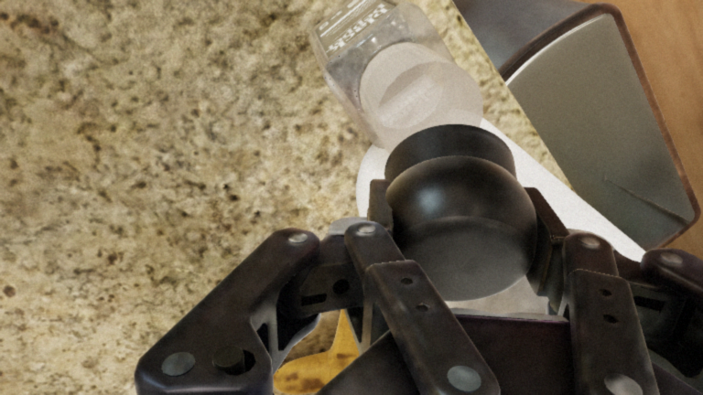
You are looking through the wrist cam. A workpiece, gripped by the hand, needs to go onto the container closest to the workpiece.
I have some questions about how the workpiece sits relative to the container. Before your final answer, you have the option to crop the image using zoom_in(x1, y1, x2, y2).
zoom_in(190, 5, 580, 395)
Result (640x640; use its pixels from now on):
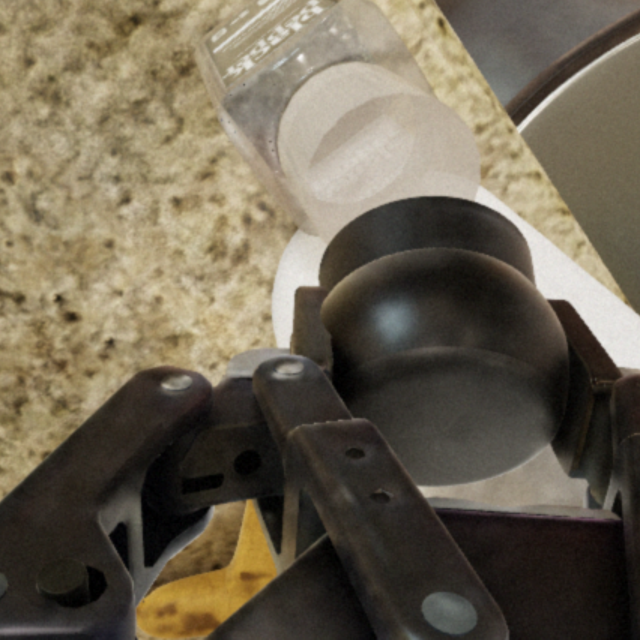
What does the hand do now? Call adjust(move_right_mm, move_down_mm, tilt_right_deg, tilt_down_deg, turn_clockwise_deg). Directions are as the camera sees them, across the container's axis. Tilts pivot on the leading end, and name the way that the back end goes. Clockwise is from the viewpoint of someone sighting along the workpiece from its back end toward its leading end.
adjust(-4.6, -18.0, 12, -21, 0)
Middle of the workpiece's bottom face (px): [422, 275]
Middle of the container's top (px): [394, 184]
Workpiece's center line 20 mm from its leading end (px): [429, 342]
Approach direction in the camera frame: [-0.14, -0.45, 0.88]
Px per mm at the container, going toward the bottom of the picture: 4.2
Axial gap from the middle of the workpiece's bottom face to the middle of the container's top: 12.3 mm
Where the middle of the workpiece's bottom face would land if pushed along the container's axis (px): [406, 255]
